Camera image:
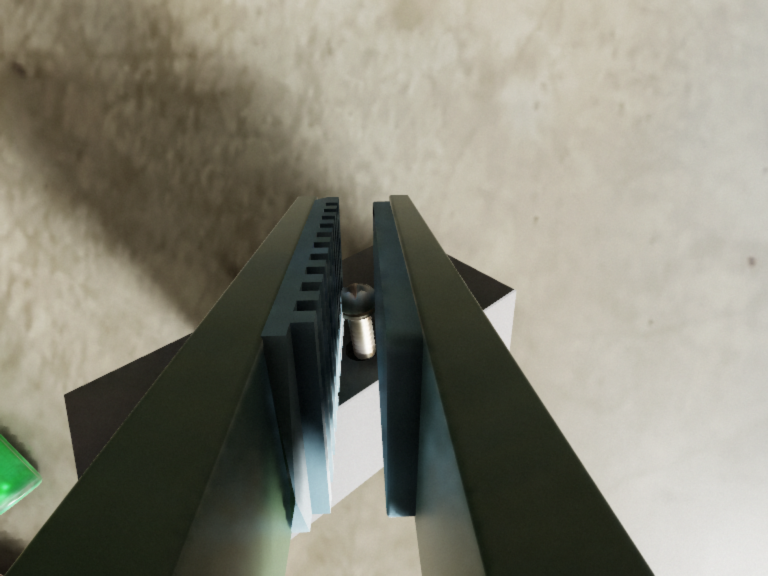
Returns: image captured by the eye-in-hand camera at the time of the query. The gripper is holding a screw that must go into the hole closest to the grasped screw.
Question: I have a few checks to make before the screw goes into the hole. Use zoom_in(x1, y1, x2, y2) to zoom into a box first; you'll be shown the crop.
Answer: zoom_in(310, 240, 460, 390)
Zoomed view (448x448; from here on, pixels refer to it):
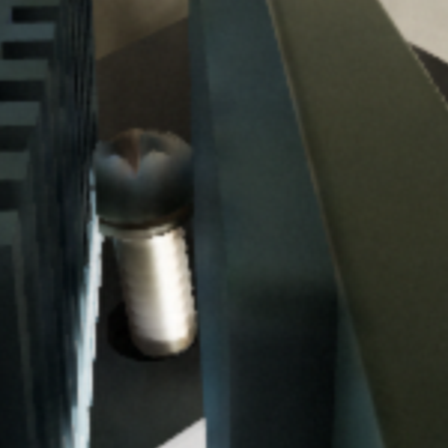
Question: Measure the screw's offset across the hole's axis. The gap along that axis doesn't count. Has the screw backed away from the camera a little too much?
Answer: No
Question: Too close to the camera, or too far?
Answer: Too close.
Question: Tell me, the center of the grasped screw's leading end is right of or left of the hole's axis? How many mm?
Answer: 0.5 mm right
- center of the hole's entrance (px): [155, 323]
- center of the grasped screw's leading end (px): [164, 335]
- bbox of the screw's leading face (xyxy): [131, 312, 198, 360]
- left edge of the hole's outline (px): [104, 333]
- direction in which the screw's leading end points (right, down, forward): [0.09, 0.80, 0.59]
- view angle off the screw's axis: 46 deg
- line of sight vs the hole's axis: 46 deg
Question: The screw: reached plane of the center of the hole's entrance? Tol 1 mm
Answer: yes
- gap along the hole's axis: 0.6 mm
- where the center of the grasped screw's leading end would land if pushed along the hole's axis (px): [165, 342]
